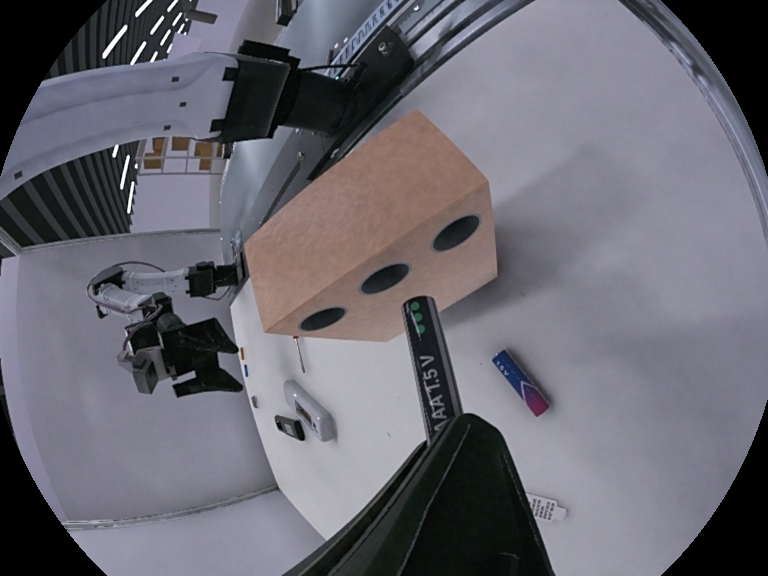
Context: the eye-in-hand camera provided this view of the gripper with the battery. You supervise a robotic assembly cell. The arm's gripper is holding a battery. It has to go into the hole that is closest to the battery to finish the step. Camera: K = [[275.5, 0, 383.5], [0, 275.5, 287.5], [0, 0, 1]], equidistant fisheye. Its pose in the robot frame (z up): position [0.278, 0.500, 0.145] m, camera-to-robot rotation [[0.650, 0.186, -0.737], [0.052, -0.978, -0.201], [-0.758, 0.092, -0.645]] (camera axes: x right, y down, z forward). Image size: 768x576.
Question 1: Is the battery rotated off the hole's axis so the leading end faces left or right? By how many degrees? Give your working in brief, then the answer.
Leading end at (418,303)
30 mm back along its center line: (441,405)
If it were straight, that would be at (466,396)
The difference has a component of 26.1 px left
At about 3.83 px/mm, that's 26.1 / 3.83 = 6.8 mm
Its back end leans asin(6.8 / 30) = 13° that way, so its leading end points right
So: 13° right
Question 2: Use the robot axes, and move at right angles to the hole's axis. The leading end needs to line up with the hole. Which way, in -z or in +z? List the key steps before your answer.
Move right ≈ -5.3 mm, along [0.53, 0.51, -0.68]
Move away from the camera ≈ -0.2 mm, along [-0.49, -0.47, -0.73]
z: -5.3 × -0.68 + -0.2 × -0.73 = 3.8 mm
So: +z
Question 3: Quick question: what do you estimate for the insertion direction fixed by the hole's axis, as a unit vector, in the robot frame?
[-0.70, 0.72, 0.00]
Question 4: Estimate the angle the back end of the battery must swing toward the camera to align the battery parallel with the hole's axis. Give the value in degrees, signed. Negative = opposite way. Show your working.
If it were straight, the battery would be seen about 75° from end-on
It's seen about 61° from end-on
Its back end leans 75 - 61 = 14° toward the camera, so its leading end points away from the camera
So: -14
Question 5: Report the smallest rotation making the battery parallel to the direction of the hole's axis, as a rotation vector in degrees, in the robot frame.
[14, 13, 0]
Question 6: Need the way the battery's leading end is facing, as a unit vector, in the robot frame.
[-0.65, 0.68, -0.32]
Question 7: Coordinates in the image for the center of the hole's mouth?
(385,279)
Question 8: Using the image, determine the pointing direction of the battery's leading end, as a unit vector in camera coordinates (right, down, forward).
[-0.14, -0.82, 0.55]
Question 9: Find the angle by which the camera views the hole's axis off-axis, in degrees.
67
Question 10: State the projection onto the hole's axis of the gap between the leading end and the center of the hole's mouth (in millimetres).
11.5
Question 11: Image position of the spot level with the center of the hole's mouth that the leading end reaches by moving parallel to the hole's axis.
(400,271)
